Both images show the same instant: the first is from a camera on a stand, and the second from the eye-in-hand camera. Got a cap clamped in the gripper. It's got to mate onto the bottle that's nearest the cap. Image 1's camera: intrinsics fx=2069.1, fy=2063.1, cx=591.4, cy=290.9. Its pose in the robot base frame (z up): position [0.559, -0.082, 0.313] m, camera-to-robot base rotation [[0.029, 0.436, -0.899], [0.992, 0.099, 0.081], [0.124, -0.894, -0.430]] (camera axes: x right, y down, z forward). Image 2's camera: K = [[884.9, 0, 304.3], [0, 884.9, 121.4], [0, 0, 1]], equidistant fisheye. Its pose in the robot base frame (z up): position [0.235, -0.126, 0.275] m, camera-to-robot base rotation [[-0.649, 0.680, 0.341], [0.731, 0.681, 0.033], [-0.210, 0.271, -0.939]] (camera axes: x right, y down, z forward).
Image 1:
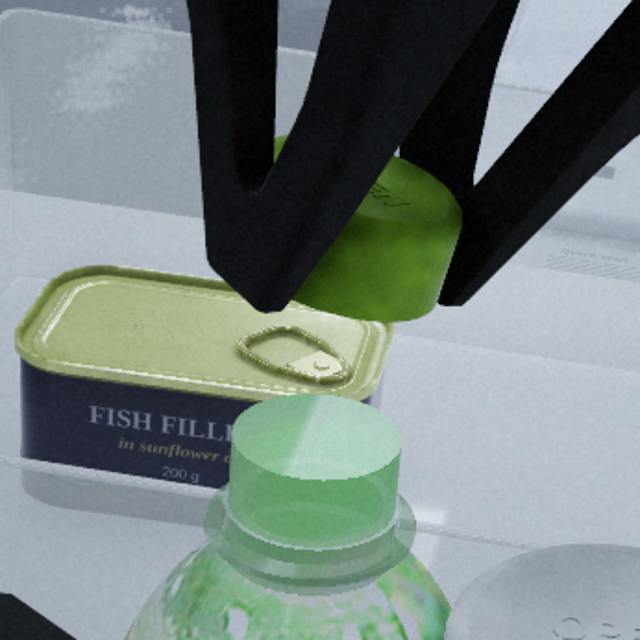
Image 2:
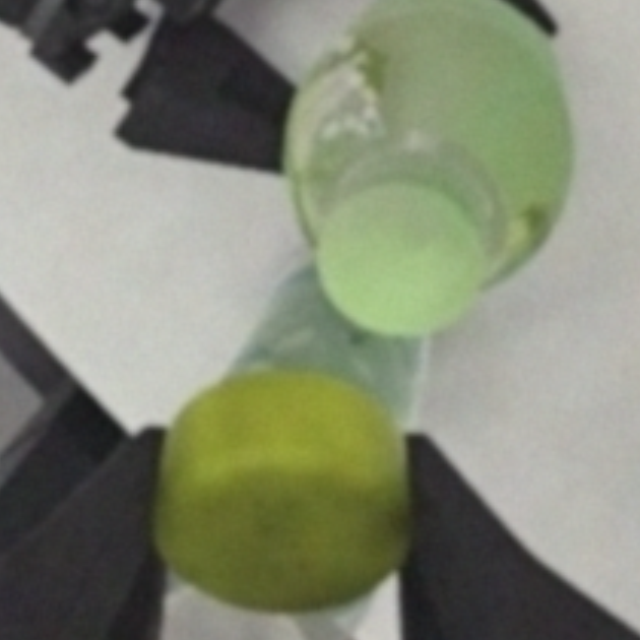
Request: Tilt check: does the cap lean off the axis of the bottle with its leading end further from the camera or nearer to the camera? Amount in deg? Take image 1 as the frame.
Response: 2° nearer

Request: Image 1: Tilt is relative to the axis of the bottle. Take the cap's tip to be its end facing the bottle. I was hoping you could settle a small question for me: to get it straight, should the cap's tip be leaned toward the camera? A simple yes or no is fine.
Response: No

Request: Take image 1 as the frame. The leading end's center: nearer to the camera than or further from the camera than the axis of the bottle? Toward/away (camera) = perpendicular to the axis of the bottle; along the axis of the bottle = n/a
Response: nearer

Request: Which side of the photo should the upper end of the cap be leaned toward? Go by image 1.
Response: The left.

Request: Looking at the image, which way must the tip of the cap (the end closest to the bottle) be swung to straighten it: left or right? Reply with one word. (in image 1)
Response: right
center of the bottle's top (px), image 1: [317, 435]
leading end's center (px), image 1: [332, 267]
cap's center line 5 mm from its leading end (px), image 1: [343, 235]
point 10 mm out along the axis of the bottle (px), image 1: [322, 377]
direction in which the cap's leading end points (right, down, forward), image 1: [-0.33, 0.87, 0.36]
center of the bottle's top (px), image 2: [399, 263]
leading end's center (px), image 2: [284, 463]
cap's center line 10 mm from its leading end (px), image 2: [281, 522]
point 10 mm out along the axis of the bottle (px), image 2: [391, 292]
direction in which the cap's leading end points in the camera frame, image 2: [0.02, -0.38, 0.92]
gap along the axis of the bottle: 3.6 cm
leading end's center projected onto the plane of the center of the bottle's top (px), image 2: [336, 327]
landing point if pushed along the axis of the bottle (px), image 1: [315, 489]
